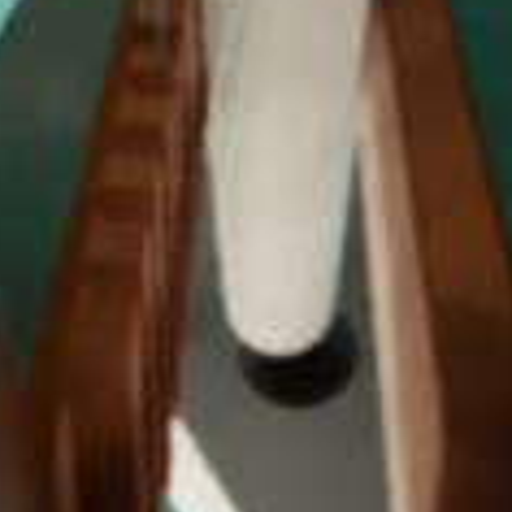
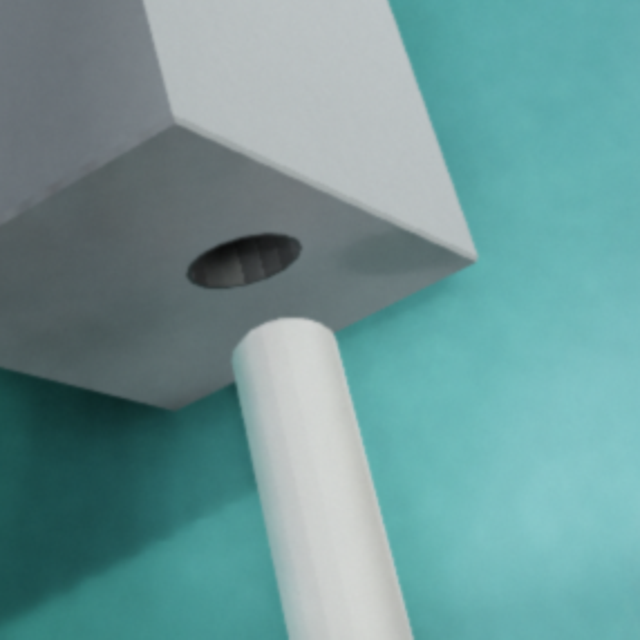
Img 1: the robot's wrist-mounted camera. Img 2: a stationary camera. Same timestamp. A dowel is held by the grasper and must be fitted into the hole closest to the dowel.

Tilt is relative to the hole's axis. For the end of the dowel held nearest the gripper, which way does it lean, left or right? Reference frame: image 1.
right

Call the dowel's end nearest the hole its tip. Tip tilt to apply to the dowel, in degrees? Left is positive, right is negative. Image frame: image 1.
-2°

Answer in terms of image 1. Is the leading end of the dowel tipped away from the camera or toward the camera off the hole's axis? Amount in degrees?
Away, 12°

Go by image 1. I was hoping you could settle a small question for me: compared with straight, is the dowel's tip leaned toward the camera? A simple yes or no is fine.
No
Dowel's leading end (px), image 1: (279, 304)
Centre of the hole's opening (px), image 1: (298, 352)
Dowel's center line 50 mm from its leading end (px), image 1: (284, 36)
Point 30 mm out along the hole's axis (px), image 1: (286, 180)
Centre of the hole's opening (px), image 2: (244, 261)
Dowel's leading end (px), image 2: (281, 342)
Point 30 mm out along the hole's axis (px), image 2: (321, 548)
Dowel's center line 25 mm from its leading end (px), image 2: (336, 576)
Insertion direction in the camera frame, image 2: [-0.23, -0.81, 0.54]
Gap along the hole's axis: 9.4 mm
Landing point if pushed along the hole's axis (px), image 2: (258, 259)
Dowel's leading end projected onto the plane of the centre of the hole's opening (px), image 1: (283, 351)
